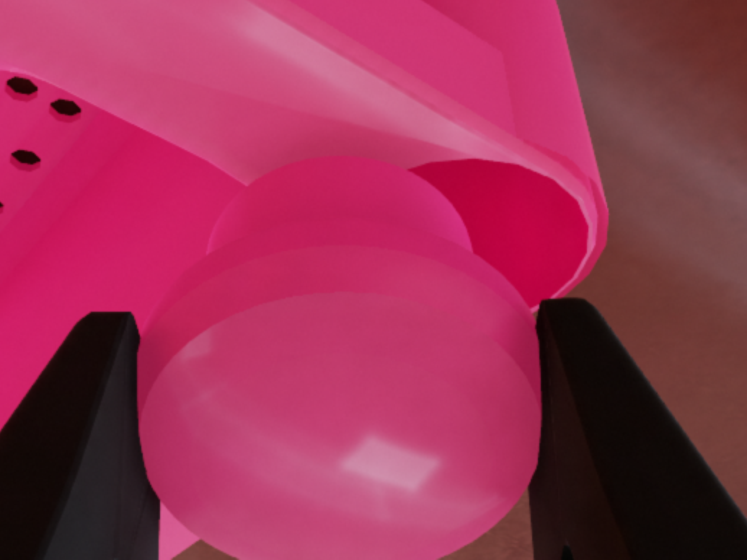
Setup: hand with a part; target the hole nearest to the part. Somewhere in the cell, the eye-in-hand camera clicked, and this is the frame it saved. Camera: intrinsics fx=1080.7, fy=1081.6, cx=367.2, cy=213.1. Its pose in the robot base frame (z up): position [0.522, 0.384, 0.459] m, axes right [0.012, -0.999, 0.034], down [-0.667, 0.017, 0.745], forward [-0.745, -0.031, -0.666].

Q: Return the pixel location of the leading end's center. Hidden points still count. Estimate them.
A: (339, 269)
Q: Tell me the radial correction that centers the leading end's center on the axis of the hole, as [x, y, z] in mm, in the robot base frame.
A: [-6.2, -10.9, 0.0]
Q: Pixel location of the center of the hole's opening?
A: (457, 250)
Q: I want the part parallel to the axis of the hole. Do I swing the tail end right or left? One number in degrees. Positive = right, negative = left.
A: -1
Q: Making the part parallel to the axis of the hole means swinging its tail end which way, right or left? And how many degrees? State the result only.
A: 1° left
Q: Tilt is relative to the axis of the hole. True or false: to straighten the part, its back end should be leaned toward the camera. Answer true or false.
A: false
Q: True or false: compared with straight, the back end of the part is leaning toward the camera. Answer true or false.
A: true
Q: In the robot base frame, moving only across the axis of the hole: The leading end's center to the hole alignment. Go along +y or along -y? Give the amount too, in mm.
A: 10.9 mm -y
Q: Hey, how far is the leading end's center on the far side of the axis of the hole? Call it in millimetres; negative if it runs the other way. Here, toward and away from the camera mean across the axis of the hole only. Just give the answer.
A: -7.1
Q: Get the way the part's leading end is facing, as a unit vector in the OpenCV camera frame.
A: [-0.03, -0.56, 0.83]
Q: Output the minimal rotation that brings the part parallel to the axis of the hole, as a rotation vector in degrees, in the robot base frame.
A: [0, -14, 0]
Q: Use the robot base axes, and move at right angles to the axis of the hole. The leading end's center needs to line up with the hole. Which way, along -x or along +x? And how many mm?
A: 6.2 mm -x
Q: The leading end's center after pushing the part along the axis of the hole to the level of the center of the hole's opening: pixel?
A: (338, 206)
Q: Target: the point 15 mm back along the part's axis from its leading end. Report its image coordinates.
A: (341, 397)
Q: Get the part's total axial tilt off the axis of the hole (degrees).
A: 14
